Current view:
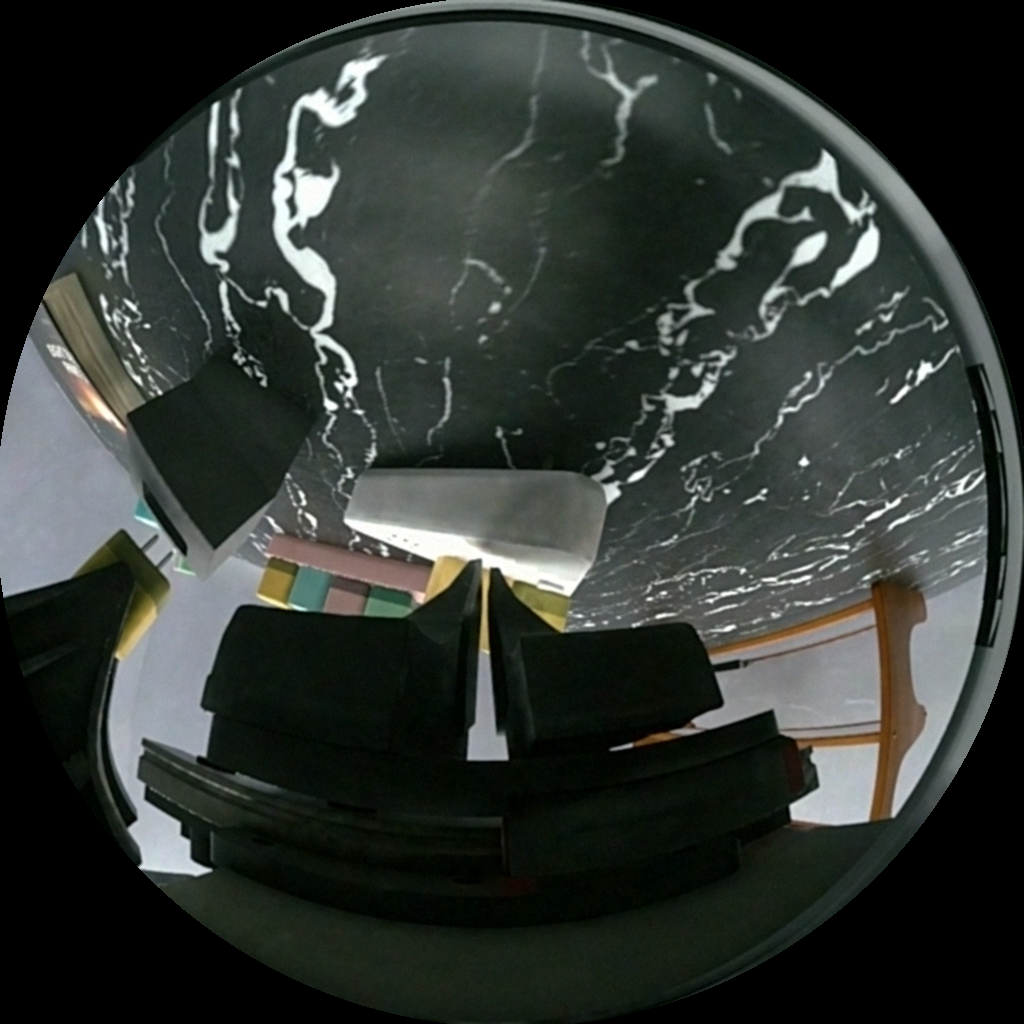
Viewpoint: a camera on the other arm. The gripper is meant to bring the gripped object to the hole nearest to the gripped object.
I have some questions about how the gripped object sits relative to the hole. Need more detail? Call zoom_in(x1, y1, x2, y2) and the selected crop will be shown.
zoom_in(110, 420, 310, 620)
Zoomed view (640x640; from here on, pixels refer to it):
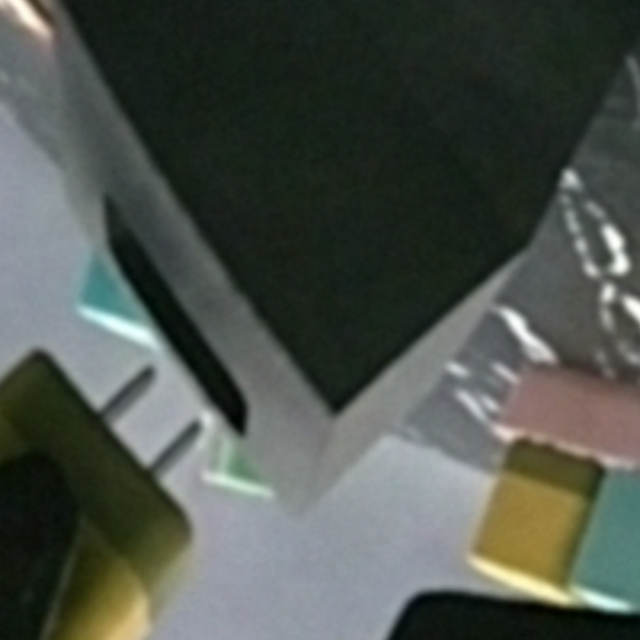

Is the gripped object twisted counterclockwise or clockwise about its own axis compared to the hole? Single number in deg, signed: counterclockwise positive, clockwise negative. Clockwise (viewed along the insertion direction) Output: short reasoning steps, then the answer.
Across its leading end, its midline runs from [151, 368] to [204, 428]
Matched to the hole, that would run from [151, 366] to [203, 430]
So it's rolled about 6° counterclockwise
Answer: 6

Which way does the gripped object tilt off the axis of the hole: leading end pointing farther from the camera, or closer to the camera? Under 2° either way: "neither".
farther

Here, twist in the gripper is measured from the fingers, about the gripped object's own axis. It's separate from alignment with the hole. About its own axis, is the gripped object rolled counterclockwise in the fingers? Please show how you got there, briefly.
Across its leading end, its midline runs from [151, 368] to [204, 428]
Square in the fingers, that would run from [151, 366] to [203, 430]
So it's rolled about 8° counterclockwise
Answer: yes
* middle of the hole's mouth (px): [170, 321]
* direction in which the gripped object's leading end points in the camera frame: [0.10, -0.54, 0.83]
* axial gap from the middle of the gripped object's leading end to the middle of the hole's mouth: 4.3 mm
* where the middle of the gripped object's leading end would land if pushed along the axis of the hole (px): [194, 382]
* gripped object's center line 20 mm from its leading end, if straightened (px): [96, 476]
